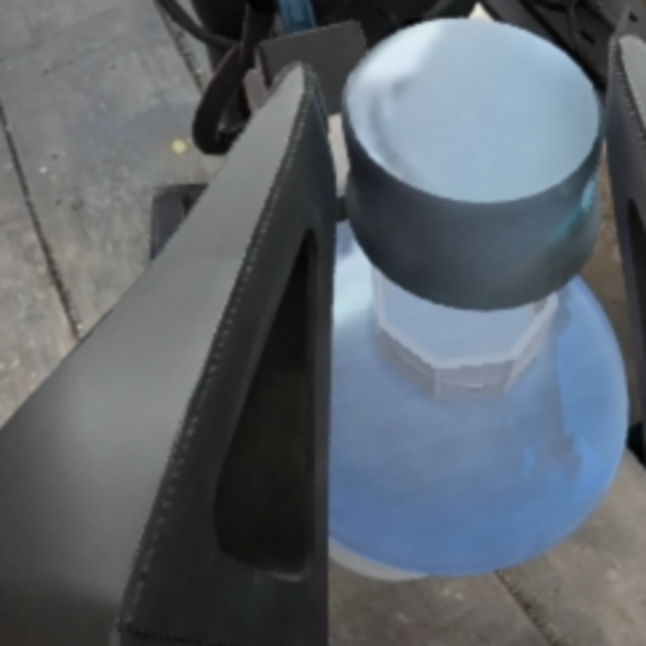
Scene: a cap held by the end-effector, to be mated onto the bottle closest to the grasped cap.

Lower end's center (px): (473, 202)
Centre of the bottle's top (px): (465, 280)
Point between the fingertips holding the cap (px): (464, 80)

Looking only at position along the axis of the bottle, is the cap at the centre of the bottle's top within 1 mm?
No
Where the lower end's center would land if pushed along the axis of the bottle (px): (466, 254)

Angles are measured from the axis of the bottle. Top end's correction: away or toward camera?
toward

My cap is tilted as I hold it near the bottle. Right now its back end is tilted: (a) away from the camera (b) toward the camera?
a

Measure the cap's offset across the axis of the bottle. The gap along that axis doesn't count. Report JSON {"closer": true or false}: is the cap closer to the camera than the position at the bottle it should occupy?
{"closer": false}
